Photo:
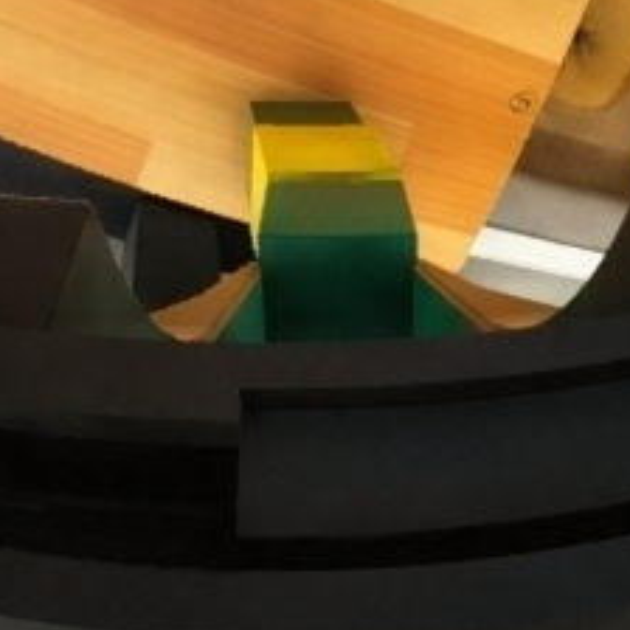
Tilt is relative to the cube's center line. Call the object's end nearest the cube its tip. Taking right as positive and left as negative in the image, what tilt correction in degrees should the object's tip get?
-7.5°
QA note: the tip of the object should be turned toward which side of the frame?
Left
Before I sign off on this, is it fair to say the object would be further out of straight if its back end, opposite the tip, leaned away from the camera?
No
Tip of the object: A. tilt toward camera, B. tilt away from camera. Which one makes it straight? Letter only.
A
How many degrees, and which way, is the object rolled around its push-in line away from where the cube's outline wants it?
3.3° counterclockwise.
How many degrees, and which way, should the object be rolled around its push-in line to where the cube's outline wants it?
3.3° clockwise.
